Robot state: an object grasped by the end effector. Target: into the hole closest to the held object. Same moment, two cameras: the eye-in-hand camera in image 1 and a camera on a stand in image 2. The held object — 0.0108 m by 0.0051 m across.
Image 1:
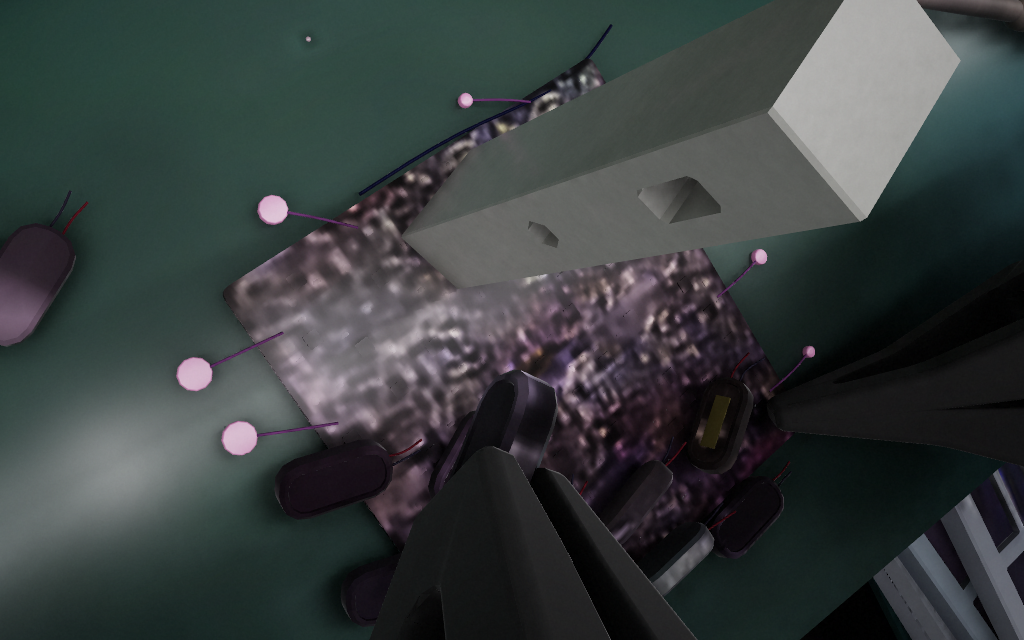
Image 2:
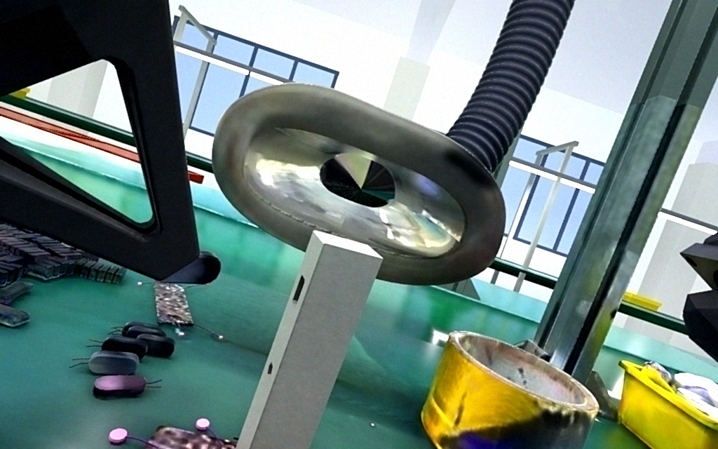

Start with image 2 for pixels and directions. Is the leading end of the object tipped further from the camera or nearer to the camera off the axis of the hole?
further
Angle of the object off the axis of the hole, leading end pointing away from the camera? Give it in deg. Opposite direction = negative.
14.4
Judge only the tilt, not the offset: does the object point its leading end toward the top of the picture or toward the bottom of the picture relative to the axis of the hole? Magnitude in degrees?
8.0° up
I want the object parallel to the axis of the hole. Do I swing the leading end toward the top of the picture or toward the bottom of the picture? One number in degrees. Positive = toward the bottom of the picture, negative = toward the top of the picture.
8.0
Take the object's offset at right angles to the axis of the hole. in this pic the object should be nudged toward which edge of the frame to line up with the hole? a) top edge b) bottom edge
b
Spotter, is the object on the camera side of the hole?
No
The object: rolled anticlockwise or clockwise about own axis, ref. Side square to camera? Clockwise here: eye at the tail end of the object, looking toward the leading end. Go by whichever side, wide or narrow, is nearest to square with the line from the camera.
clockwise
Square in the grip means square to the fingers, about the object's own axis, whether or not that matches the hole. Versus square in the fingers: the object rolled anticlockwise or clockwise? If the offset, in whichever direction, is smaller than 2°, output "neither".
neither
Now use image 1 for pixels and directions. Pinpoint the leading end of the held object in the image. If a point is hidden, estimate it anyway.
(530, 375)
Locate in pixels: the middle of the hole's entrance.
(677, 201)
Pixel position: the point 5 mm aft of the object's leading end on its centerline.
(513, 418)
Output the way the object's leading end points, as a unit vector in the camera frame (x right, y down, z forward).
[0.36, -0.92, 0.17]
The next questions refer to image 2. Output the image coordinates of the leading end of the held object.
(218, 268)
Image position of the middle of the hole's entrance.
(298, 291)
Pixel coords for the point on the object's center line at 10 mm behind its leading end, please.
(188, 266)
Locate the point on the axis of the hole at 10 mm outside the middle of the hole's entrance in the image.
(272, 286)
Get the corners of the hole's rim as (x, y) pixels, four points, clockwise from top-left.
(301, 273), (305, 280), (294, 309), (291, 302)
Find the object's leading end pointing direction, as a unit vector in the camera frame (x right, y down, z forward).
[0.75, 0.14, 0.64]
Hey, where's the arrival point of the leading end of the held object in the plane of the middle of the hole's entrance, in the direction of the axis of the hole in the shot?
(297, 285)
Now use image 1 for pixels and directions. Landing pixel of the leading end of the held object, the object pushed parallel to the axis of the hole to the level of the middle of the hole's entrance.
(666, 181)
